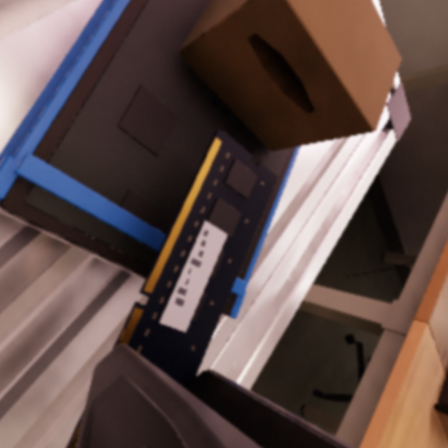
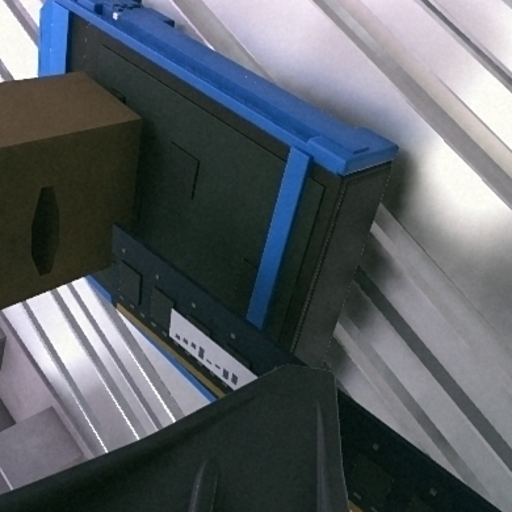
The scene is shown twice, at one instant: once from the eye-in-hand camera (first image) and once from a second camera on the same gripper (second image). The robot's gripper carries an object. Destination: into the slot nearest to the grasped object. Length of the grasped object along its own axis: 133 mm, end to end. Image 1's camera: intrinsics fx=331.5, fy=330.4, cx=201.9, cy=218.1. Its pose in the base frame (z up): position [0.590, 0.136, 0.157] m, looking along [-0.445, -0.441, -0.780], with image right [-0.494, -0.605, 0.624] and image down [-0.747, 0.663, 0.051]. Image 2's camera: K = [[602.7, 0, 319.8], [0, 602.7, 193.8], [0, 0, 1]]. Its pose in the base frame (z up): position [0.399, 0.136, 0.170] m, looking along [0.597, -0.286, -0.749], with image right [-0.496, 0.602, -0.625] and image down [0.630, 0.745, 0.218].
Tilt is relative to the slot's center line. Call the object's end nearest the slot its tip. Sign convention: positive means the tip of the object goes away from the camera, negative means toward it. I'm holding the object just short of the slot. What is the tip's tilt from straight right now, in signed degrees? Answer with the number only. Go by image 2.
2.0

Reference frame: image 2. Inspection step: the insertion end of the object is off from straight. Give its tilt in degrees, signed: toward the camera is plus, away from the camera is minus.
-2.0°

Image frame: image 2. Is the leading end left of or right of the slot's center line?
right

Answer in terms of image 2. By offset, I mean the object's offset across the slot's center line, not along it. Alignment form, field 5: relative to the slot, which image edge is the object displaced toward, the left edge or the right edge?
Right edge

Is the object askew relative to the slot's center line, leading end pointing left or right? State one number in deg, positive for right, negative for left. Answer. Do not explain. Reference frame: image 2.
-4.6

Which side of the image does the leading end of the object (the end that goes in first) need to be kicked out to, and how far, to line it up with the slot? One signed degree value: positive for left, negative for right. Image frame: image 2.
-4.6°
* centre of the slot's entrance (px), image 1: (284, 76)
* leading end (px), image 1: (249, 154)
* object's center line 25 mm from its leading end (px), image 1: (220, 220)
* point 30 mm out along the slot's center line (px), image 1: (249, 147)
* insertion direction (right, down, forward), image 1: [0.43, -0.86, 0.28]
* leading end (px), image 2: (113, 264)
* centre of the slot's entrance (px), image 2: (45, 232)
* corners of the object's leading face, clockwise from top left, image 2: (112, 223), (117, 221), (114, 301), (110, 303)
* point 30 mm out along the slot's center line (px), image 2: (98, 289)
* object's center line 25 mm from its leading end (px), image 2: (169, 308)
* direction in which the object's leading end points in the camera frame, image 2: [-0.77, -0.44, 0.45]
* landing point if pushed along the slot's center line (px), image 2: (64, 214)
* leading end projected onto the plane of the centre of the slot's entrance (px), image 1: (279, 92)
